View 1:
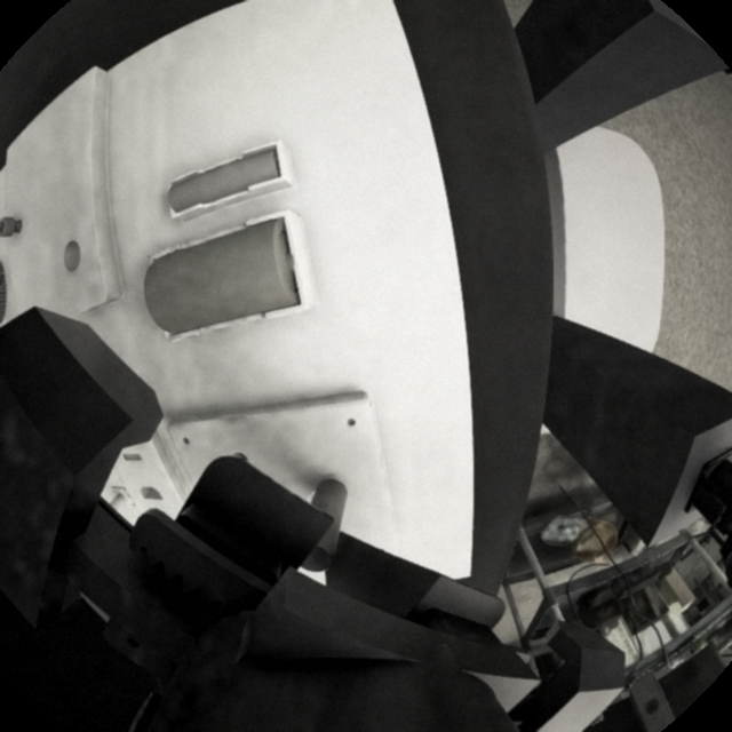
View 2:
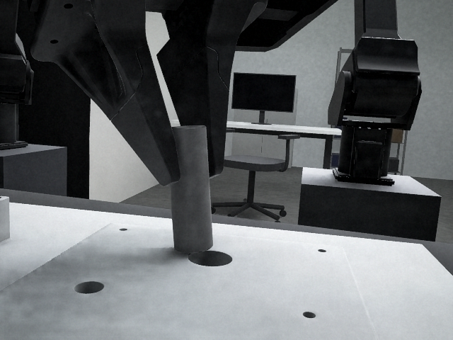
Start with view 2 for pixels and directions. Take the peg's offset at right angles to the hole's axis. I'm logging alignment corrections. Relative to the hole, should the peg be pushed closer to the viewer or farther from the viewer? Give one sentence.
It should be pushed closer to the viewer.
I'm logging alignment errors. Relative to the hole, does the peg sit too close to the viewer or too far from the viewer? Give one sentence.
It sits too far from the viewer.
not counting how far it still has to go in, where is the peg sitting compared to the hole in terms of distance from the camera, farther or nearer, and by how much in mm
farther, 8.0 mm
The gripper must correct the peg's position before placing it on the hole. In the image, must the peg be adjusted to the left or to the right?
To the right
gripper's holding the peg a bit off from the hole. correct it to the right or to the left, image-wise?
to the right
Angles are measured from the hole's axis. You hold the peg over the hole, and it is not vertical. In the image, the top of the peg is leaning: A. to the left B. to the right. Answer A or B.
A
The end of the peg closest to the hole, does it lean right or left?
It leans right.
